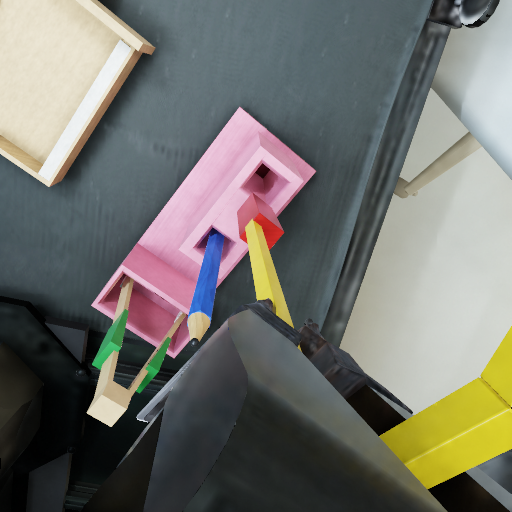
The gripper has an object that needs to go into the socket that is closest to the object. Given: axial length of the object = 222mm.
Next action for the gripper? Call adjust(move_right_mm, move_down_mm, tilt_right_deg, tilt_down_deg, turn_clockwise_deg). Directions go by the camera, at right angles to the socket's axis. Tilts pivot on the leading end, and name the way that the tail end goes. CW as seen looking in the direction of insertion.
adjust(6.4, -11.6, -3, 4, 0)
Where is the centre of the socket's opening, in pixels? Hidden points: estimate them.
(264, 185)
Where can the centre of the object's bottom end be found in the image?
(254, 209)
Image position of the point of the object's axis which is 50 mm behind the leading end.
(260, 229)
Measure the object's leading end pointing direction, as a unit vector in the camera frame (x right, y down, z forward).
[-0.06, -0.29, 0.95]
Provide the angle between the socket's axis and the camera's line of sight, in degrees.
13°
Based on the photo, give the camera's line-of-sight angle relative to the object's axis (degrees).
12°
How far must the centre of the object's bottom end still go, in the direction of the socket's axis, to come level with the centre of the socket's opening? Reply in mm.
Can't tell exactly from nearly end-on: roughly 0 to 24 mm. A look from the side would settle it.
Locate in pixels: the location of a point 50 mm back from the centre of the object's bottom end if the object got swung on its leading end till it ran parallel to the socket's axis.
(255, 237)
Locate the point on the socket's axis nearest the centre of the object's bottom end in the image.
(265, 190)
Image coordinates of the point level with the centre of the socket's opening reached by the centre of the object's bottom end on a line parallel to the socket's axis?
(254, 204)
